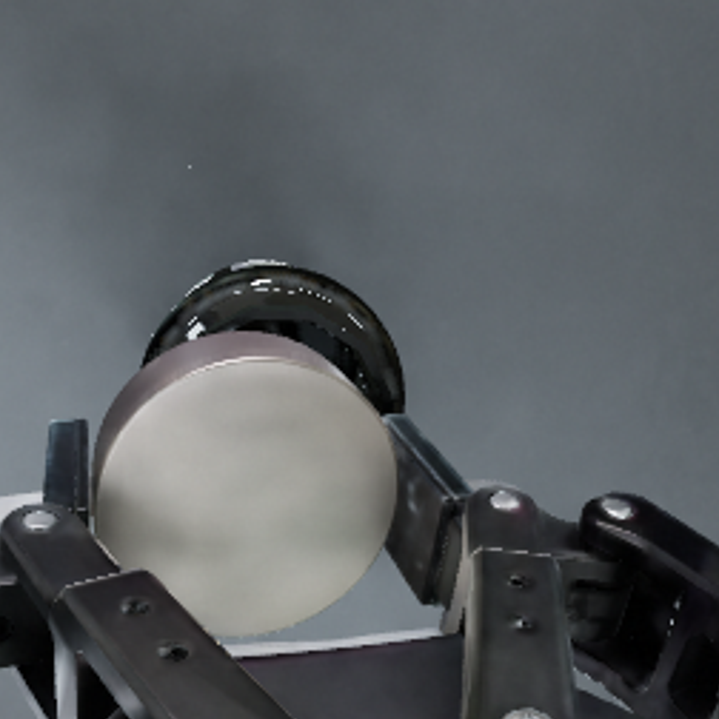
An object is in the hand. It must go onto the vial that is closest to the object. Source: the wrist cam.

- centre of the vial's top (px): [277, 426]
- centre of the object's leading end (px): [234, 467]
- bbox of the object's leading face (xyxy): [92, 330, 368, 588]
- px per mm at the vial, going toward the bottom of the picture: 4.9
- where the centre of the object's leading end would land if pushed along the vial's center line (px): [234, 455]
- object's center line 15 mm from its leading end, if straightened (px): [234, 489]
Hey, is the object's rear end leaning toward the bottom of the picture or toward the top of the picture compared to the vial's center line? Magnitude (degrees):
down, 9 degrees
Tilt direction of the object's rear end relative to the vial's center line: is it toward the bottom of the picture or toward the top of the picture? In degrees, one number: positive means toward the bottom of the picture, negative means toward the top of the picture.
9
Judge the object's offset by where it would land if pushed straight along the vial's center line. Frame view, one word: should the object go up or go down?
up
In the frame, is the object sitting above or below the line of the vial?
Below
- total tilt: 14 degrees
